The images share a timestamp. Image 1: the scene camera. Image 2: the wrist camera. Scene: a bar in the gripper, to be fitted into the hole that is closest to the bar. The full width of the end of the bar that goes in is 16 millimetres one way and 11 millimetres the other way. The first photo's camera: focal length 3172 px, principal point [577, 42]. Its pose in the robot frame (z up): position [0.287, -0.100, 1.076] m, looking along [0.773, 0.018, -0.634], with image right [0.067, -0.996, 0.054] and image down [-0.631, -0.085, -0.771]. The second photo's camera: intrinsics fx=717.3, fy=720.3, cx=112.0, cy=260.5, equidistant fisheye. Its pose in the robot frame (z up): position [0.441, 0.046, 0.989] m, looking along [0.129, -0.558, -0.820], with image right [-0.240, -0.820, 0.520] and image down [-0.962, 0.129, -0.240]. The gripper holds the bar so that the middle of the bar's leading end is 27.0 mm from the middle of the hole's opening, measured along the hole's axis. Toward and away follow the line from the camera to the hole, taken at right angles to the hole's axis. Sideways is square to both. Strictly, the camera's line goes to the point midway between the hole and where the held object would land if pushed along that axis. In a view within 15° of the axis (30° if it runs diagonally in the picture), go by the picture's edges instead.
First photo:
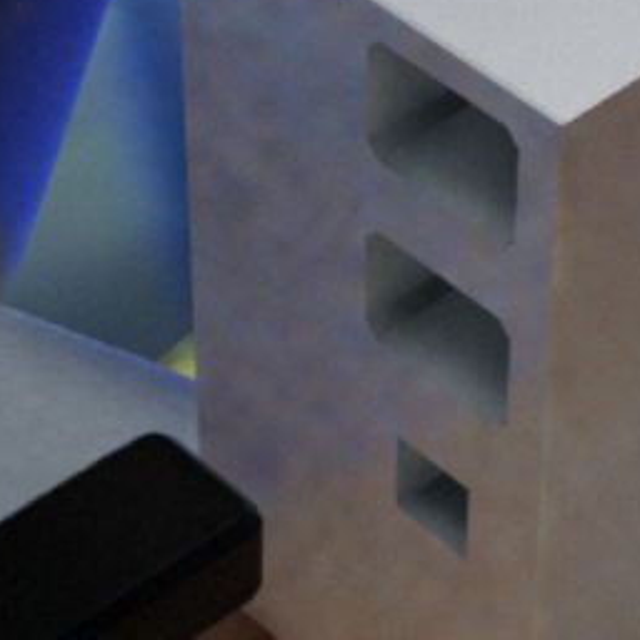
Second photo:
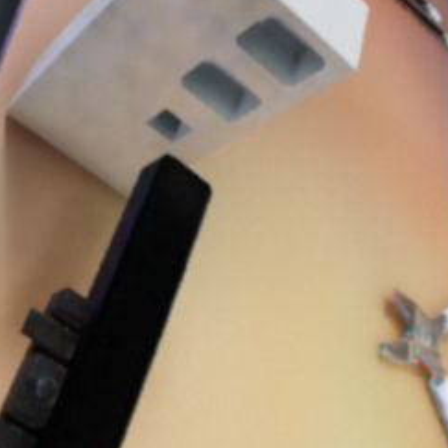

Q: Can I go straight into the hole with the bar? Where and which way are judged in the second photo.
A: Not yet. Shift the bar 2 mm right and 4 mm towards the camera. Then slide it straight in.

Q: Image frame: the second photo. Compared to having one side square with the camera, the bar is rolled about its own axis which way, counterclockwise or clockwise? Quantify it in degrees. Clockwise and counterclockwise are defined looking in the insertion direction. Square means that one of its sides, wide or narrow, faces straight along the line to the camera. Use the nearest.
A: clockwise, 26°
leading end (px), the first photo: [215, 503]
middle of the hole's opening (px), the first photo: [435, 329]
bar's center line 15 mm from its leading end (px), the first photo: [83, 587]
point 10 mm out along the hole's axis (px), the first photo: [357, 381]
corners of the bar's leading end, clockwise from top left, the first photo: [161, 414], [272, 508], [270, 591], [161, 498]
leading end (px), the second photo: [179, 174]
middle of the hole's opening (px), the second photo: [220, 91]
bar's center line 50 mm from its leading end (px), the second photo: [108, 356]
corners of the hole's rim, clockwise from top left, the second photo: [176, 81], [209, 56], [265, 103], [230, 124]
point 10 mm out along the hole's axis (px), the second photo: [210, 118]
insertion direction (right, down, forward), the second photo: [0.35, -0.82, 0.46]
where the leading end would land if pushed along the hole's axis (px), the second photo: [209, 97]
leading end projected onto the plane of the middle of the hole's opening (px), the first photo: [432, 358]
